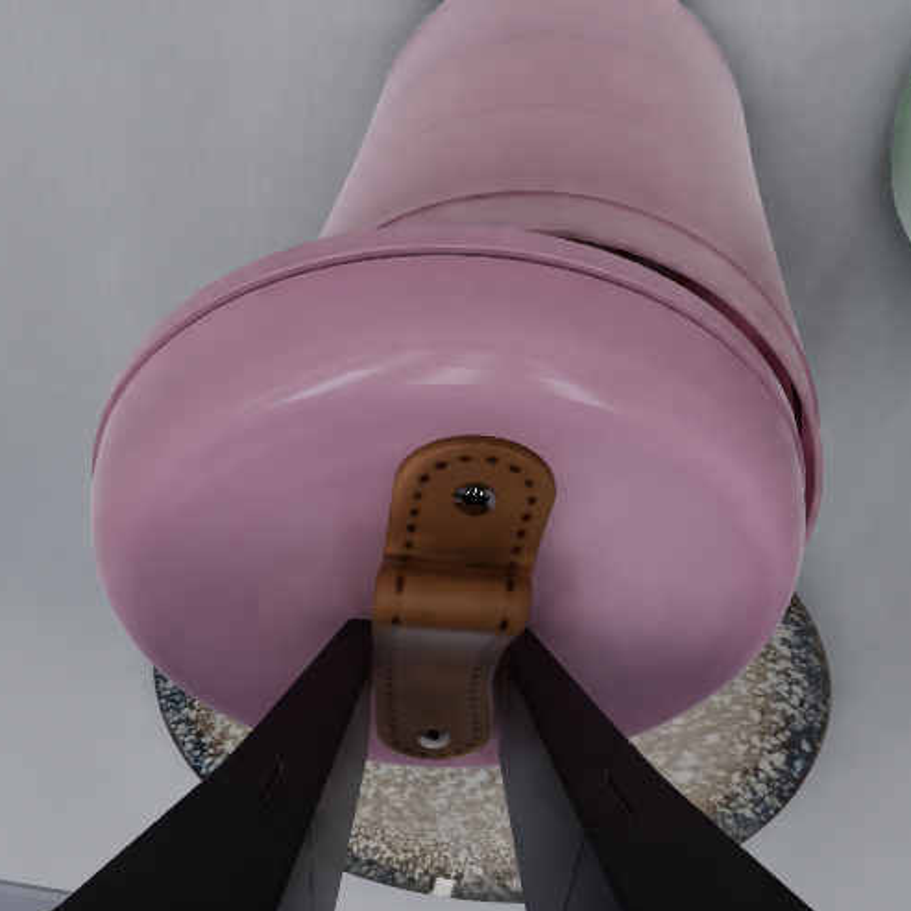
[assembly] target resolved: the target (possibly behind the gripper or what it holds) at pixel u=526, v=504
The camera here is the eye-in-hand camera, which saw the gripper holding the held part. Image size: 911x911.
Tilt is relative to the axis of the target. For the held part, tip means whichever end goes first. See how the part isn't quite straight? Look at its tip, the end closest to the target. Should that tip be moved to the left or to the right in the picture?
Right
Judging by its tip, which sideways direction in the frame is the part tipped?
Left
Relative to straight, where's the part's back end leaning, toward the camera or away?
It's leaning away from the camera.
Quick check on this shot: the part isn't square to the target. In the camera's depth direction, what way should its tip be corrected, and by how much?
Away from the camera, 11°
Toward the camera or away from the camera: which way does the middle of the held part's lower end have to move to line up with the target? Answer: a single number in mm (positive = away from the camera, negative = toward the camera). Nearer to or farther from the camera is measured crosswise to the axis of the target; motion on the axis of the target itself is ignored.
7
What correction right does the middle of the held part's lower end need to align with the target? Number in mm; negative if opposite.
12
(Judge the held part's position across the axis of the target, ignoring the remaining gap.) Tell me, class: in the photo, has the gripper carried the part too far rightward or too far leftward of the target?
It has carried it too far leftward.
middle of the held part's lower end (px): (452, 516)
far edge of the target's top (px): (496, 693)
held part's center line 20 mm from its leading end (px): (451, 616)
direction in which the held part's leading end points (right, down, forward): [-0.01, -0.81, 0.58]
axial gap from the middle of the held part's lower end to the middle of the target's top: 15 mm
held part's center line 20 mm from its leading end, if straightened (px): (438, 599)
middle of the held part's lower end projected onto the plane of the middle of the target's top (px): (461, 464)
